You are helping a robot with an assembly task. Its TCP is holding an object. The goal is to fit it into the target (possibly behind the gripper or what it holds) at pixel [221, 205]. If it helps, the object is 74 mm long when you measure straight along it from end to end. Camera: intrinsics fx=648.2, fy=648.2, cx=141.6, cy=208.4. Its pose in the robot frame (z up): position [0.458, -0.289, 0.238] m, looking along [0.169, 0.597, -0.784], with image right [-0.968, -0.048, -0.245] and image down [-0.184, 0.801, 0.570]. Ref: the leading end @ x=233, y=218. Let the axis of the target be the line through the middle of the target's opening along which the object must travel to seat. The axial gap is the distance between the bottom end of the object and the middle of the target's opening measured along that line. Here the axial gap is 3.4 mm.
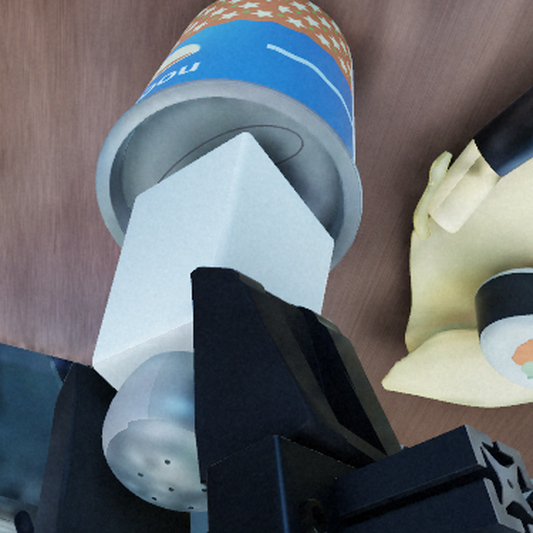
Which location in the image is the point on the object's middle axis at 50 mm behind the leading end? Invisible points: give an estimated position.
x=196, y=371
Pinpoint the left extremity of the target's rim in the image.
x=109, y=178
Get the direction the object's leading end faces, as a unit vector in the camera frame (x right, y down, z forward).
[0.25, -0.56, 0.79]
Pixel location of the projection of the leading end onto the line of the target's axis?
x=219, y=212
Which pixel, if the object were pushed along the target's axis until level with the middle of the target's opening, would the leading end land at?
x=235, y=210
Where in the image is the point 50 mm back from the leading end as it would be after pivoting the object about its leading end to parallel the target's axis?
x=196, y=375
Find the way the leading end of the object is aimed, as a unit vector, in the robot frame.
[0.00, 0.02, -1.00]
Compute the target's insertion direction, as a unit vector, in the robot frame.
[0.00, 0.00, -1.00]
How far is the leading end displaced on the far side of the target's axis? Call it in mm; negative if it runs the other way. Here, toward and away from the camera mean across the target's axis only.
0.5
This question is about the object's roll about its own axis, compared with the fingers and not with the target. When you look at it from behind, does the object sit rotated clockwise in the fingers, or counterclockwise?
clockwise
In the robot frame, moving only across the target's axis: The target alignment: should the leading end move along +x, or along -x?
+x
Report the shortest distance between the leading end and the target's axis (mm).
3.5 mm
